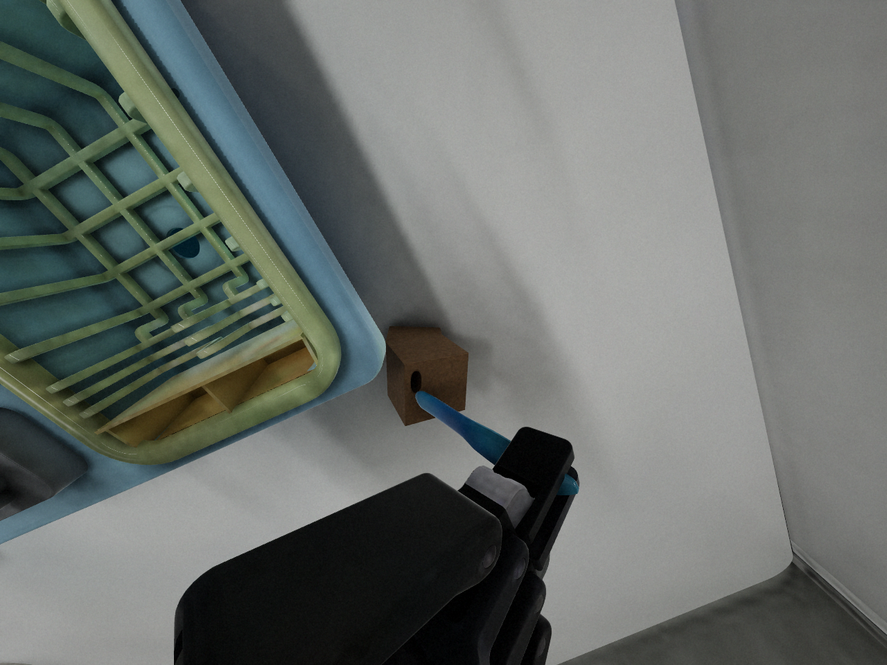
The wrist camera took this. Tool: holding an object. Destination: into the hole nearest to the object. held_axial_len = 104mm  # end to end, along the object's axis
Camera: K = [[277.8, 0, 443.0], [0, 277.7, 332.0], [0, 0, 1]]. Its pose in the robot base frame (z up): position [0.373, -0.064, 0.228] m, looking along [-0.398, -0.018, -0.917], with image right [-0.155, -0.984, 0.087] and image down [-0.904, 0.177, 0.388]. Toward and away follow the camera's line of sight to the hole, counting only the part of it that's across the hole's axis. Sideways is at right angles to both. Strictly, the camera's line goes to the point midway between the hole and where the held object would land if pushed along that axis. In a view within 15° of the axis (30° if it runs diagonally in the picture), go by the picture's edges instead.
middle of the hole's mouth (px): (416, 382)
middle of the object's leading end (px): (416, 395)
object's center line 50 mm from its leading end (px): (470, 430)
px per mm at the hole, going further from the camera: 1.3
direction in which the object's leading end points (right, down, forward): [-0.61, -0.17, 0.78]
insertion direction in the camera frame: [-0.44, -0.30, 0.85]
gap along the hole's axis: 7 mm
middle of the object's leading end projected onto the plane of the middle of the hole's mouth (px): (412, 390)
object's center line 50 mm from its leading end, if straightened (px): (453, 446)
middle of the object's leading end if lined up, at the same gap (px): (420, 387)

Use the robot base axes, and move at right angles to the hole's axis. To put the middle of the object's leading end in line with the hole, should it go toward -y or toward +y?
-y

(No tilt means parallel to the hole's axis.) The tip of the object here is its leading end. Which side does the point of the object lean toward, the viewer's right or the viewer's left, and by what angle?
The viewer's left, 13°

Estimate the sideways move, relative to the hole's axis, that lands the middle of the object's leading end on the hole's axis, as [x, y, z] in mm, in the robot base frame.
[5.3, -3.3, -1.3]

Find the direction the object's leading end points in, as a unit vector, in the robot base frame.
[-0.06, 0.56, -0.83]

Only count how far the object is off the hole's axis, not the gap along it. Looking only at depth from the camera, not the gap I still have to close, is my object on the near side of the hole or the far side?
It's on the far side.

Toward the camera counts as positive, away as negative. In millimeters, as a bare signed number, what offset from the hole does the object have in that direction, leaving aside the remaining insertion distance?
-4
